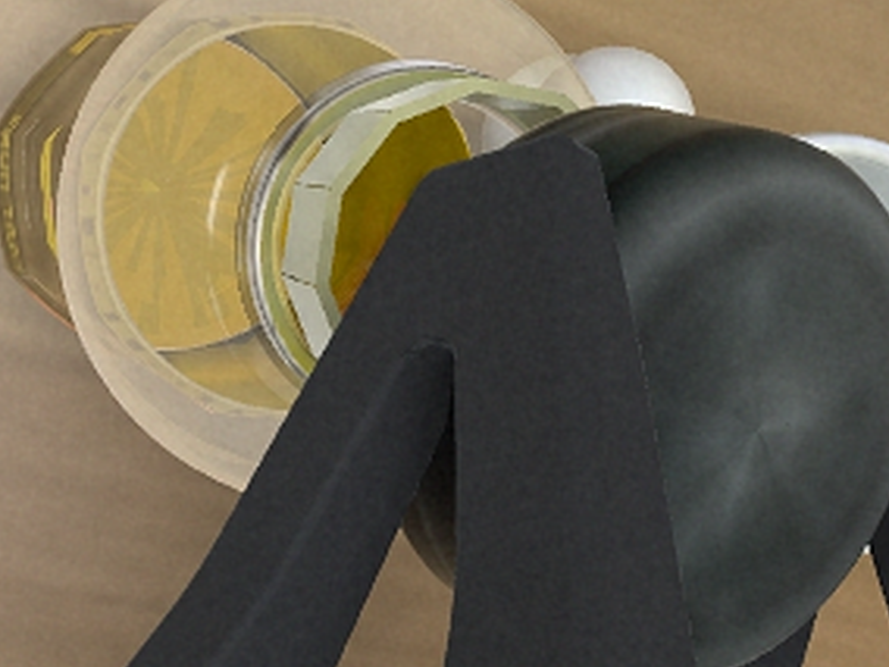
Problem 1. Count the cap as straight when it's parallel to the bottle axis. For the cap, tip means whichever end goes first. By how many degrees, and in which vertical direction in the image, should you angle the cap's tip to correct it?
2° down
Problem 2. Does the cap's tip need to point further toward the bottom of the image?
Yes
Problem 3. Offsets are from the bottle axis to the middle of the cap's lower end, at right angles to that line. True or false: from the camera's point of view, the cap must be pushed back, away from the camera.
True
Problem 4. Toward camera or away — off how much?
1.2 mm toward the camera.
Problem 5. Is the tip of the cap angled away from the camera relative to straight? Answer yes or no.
no
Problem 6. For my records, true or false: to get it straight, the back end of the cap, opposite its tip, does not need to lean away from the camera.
True
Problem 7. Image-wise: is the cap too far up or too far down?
Too far down
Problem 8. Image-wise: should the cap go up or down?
Up
